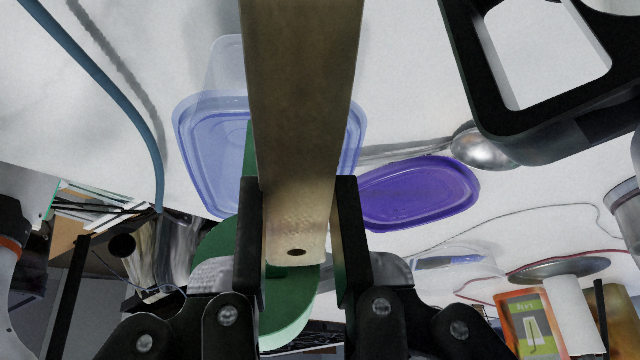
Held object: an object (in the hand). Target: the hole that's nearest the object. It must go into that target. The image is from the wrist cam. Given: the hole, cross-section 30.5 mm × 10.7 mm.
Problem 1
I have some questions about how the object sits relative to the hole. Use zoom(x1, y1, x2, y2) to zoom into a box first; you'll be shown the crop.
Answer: zoom(180, 130, 410, 360)
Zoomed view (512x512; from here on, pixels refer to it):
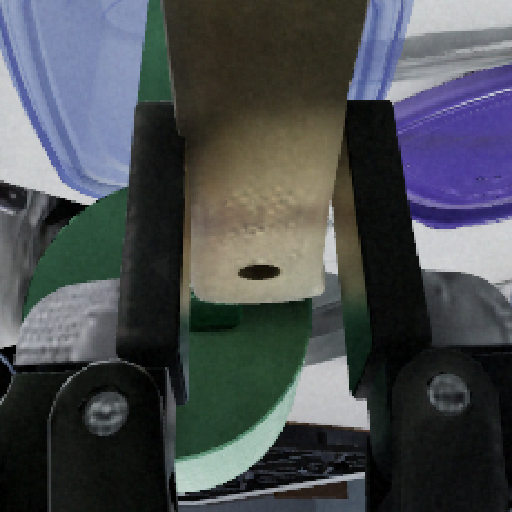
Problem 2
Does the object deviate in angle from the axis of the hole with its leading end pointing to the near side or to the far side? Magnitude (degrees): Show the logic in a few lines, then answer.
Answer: Leading end at [259, 289]
50 mm back along its center line: [263, 180]
If it were straight, that would be at [265, 193]
The difference has a component of 13.0 px to the far side
At about 5.77 px/mm, that's 13.0 / 5.77 = 2.3 mm
Its back end leans asin(2.3 / 50) = 3° that way, so its leading end points to the near side
So: Near side, 3°
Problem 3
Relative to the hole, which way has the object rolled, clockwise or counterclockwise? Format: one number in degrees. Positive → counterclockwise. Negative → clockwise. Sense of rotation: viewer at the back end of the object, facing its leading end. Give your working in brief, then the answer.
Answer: Across its leading end, its midline runs from [216, 291] to [302, 288]
Matched to the hole, that would run from [216, 292] to [302, 287]
So it's rolled about 0°
So: 0
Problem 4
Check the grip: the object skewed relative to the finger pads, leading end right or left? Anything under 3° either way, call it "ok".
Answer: ok
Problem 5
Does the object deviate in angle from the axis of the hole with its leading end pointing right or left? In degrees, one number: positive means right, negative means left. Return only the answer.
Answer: 0
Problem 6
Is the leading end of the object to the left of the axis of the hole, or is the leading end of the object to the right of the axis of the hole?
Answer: Right
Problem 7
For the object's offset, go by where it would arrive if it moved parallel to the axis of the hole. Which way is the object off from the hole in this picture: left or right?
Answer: right
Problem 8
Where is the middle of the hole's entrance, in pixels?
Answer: [169, 308]
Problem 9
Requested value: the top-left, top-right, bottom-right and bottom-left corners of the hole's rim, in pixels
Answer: [96, 286], [241, 280], [242, 329], [93, 337]
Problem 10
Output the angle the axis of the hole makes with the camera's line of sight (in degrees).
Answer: 17°
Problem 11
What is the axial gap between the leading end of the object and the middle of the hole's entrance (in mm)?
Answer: 3.7 mm
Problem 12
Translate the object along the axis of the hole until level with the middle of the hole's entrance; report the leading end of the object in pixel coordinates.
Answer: [259, 295]
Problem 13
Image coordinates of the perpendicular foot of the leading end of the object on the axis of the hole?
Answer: [167, 303]
